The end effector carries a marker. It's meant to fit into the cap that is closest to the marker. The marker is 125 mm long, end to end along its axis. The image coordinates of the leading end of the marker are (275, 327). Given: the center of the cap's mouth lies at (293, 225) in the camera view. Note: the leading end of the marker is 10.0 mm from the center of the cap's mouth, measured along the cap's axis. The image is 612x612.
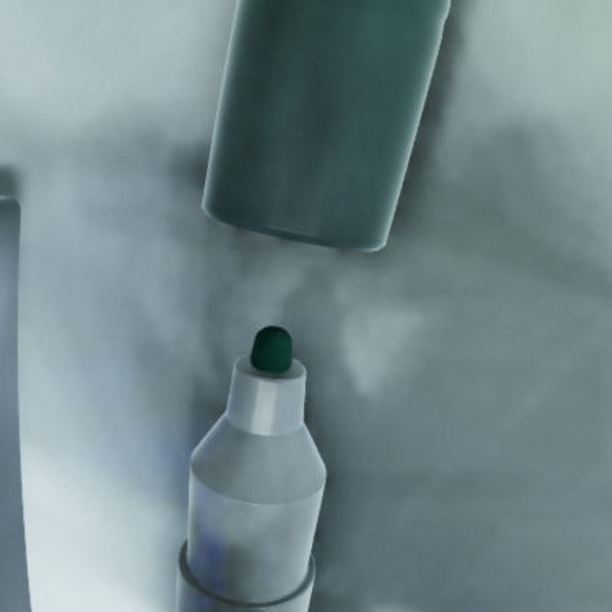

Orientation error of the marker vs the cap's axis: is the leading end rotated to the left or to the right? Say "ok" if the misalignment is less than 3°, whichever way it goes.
left
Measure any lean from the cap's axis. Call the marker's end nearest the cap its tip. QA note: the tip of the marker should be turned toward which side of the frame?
Right
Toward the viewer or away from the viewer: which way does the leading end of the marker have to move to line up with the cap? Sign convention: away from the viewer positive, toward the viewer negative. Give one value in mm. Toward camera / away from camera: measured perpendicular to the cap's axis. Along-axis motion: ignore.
2.7
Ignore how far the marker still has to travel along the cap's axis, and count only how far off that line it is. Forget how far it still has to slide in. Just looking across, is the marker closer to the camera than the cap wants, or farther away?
closer
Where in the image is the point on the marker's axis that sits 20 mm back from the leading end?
(255, 493)
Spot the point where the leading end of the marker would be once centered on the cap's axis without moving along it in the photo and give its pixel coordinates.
(273, 318)
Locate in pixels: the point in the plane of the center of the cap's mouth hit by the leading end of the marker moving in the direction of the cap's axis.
(296, 230)
